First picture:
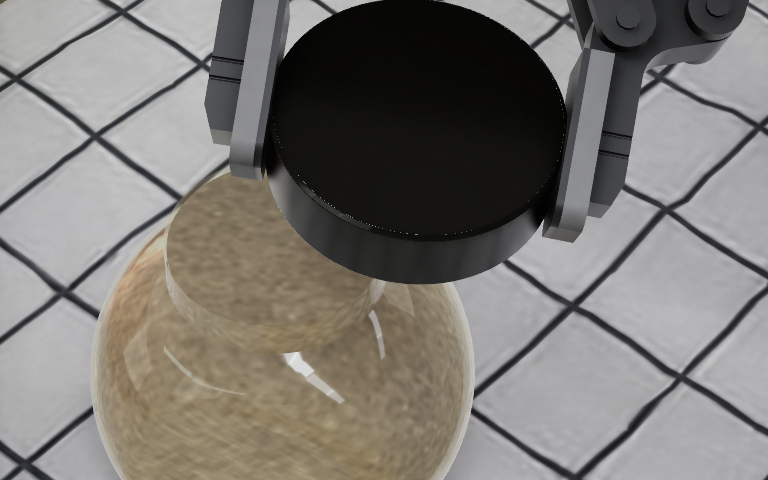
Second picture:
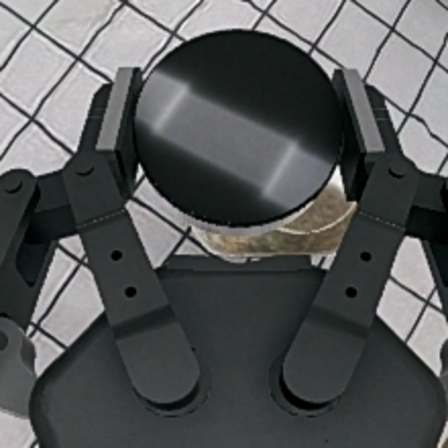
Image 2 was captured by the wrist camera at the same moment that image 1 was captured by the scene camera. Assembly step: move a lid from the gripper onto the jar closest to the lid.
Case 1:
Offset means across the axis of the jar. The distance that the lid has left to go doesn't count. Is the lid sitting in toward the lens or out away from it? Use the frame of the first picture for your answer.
in

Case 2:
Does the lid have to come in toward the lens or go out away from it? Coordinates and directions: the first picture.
out

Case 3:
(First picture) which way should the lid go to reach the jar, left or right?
left

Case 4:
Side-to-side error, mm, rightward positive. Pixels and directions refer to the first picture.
30.8 mm

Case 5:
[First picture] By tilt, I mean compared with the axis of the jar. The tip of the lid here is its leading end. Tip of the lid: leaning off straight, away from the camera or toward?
Away

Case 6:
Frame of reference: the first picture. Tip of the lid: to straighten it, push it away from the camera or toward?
Toward

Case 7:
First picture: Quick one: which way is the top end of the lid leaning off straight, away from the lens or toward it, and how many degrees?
Toward the lens, 8.9°

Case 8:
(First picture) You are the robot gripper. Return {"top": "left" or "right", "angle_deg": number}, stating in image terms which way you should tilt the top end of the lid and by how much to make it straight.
{"top": "left", "angle_deg": 4.8}

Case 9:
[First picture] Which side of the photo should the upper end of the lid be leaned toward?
The left.
